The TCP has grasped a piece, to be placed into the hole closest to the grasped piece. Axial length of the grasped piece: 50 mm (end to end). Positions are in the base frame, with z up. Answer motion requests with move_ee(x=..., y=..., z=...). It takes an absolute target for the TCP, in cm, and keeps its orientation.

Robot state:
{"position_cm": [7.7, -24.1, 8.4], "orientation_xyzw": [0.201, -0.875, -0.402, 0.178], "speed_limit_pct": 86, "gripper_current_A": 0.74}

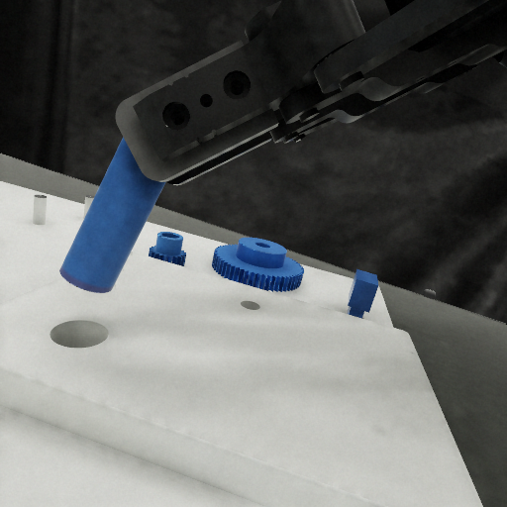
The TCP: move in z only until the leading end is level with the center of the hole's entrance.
move_ee(x=7.7, y=-24.1, z=6.6)
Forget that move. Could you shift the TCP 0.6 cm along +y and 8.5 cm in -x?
move_ee(x=-0.8, y=-23.5, z=8.4)
